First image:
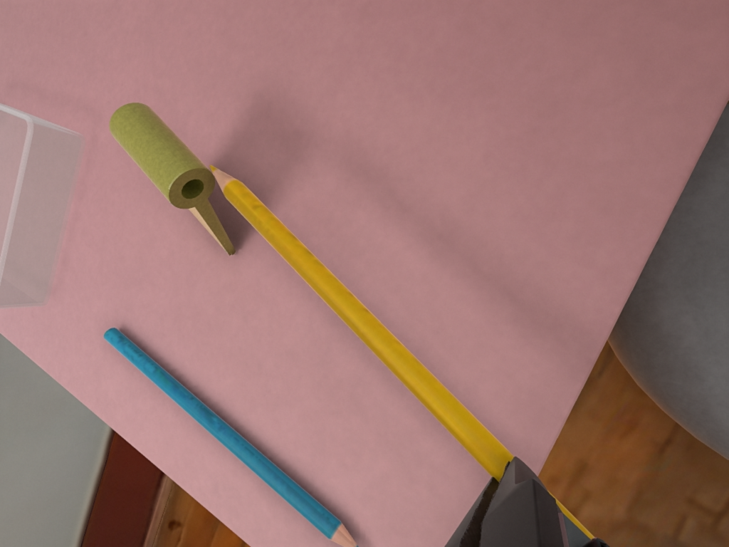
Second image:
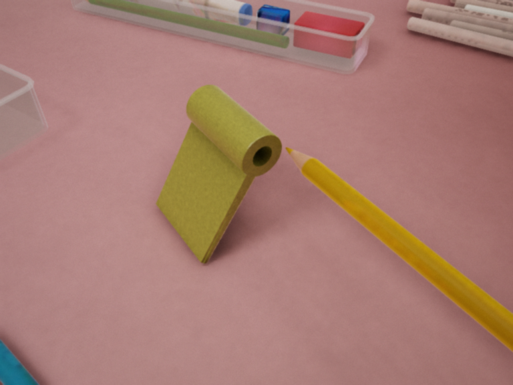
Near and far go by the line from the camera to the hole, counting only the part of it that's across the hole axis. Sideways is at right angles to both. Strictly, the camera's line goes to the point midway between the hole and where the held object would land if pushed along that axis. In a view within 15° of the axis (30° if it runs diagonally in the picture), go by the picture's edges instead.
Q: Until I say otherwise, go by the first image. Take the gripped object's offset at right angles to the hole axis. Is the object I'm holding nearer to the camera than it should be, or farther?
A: It's nearer than it should be.
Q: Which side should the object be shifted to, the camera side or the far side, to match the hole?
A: The far side, 3.6 mm.
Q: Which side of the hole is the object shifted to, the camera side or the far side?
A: The camera side, 3.6 mm.
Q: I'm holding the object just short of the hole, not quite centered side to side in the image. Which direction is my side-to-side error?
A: Rightward.
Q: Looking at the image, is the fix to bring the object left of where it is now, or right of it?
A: The fix is to bring it left.
